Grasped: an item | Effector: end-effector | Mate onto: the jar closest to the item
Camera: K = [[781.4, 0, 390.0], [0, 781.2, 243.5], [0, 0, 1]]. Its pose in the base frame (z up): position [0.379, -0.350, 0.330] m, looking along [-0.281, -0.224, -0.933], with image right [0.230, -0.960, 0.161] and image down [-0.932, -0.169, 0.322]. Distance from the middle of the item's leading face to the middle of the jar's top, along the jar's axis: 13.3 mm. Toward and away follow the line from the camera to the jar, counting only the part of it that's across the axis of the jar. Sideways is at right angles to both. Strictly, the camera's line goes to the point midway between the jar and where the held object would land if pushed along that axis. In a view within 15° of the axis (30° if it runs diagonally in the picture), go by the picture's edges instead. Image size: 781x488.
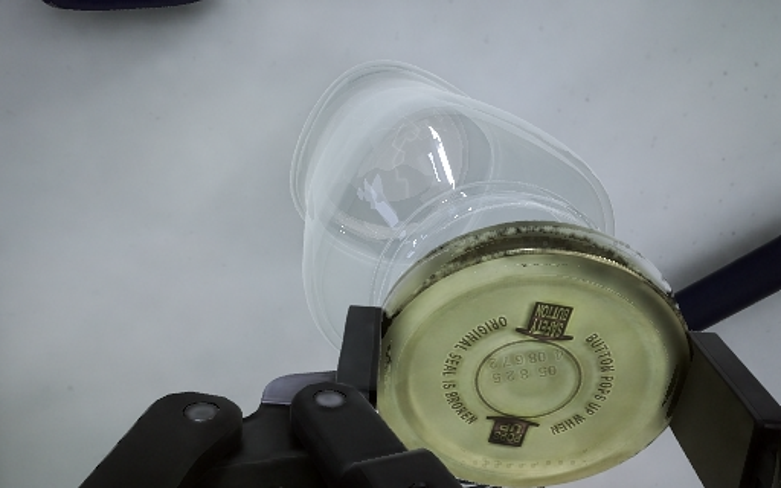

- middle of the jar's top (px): (506, 322)
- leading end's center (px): (523, 348)
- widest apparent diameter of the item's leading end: 309 px
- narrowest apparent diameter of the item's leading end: 233 px
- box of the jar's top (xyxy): [379, 199, 627, 433]
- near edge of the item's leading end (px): (441, 242)
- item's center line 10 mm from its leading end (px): (529, 380)
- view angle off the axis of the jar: 30°
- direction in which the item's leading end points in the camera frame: [0.04, -0.55, 0.84]
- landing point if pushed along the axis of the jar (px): (505, 323)
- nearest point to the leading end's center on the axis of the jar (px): (525, 348)
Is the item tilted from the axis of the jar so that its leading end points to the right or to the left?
right
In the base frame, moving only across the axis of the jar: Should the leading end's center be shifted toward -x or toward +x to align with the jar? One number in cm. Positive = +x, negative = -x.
0.0
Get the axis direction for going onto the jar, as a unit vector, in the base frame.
[0.00, 0.00, -1.00]
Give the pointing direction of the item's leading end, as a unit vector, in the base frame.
[0.28, -0.13, -0.95]
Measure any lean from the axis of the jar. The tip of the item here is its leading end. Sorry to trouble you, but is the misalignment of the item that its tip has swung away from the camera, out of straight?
No
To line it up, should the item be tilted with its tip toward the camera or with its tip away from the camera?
Tilt it 5° with its tip away from the camera.
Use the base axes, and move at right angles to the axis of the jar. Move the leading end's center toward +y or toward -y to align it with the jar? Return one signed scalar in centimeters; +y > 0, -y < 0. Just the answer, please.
0.0
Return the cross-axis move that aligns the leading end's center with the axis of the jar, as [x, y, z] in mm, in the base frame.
[0.2, -0.2, 0.0]
